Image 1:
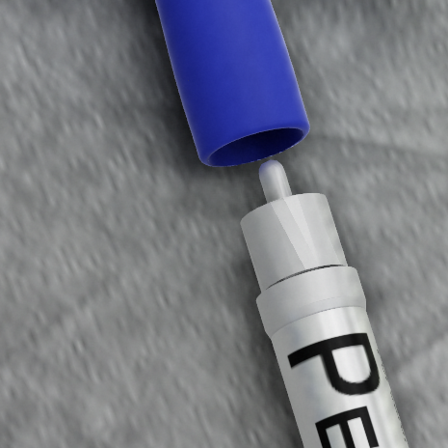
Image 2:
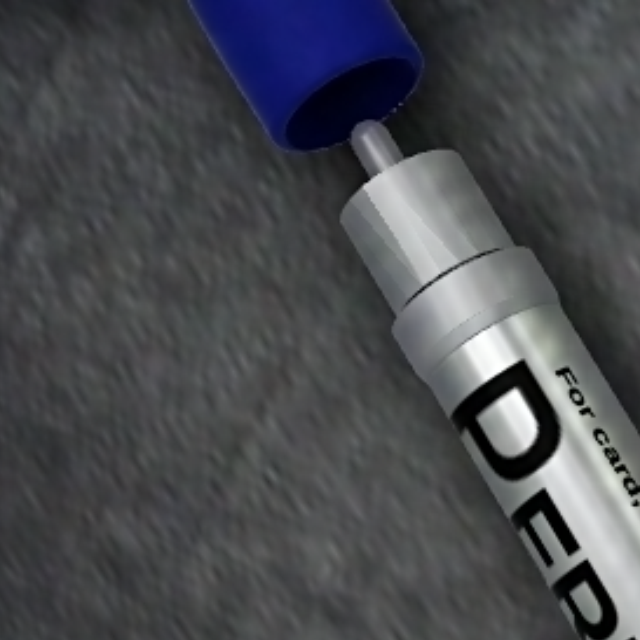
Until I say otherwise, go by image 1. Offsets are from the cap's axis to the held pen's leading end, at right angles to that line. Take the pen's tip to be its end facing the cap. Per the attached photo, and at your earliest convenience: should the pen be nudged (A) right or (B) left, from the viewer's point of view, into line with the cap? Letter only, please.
B
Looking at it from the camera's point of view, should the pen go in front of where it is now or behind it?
behind
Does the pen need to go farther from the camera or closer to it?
Farther from the camera, by 1.2 mm.
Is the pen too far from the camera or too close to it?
Too close to the camera, by 1.2 mm.
